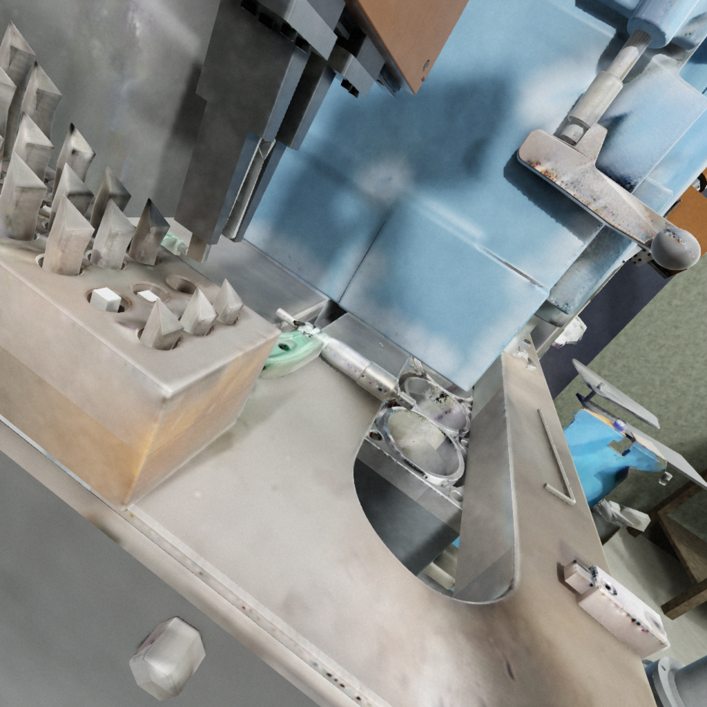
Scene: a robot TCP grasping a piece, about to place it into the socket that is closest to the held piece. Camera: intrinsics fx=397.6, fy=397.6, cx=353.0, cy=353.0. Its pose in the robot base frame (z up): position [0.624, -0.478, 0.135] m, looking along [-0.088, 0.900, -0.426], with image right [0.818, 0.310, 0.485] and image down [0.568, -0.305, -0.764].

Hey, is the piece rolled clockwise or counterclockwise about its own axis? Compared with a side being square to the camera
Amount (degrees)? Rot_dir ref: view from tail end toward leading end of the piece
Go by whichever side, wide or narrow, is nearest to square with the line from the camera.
Hard to tell from this view: probably between 33° clockwise and 5° clockwise. I'd look again from closer, or from another side.
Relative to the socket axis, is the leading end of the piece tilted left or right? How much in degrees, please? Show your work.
Leading end at [197, 258]
10 mm back along its center line: [204, 234]
If it were straight, that would be at [205, 235]
The difference has a component of 1.7 px left
At about 2.95 px/mm, that's 1.7 / 2.95 = 0.6 mm
Its tail end leans asin(0.6 / 10) = 3° that way, so its leading end points right
Final answer: Right, 3°
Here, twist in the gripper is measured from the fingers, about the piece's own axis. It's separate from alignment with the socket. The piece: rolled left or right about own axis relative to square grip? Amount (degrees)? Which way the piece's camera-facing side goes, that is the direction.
Unclear from this view: somewhere between 4° left and 24° right. I'd look again from closer, or from another side.
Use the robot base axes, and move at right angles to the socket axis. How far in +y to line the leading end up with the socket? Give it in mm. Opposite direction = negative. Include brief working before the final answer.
Move right ≈ -1.4 mm, along [0.84, 0.54, 0.00]
Move away from the camera ≈ -1.3 mm, along [-0.54, 0.84, 0.00]
y: -1.4 × 0.54 + -1.3 × 0.84 = -1.8 mm
Final answer: -1.8
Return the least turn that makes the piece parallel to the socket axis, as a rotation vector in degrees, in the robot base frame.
[0, 4, 0]
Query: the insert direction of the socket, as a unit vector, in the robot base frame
[0.00, 0.00, -1.00]
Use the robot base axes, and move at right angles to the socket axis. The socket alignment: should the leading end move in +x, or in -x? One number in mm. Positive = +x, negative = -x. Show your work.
Move right ≈ -1.4 mm, along [0.84, 0.54, 0.00]
Move away from the camera ≈ -1.3 mm, along [-0.54, 0.84, 0.00]
x: -1.4 × 0.84 + -1.3 × -0.54 = -0.5 mm
Final answer: -0.5
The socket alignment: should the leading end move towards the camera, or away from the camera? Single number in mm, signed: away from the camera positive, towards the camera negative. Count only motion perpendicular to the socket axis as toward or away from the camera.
-1.3
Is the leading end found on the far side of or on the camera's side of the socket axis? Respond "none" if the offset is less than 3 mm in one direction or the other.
none
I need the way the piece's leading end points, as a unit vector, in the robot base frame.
[0.07, 0.00, -1.00]
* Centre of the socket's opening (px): [183, 284]
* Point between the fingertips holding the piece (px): [209, 228]
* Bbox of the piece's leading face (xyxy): [186, 253, 207, 263]
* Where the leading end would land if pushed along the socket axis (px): [187, 284]
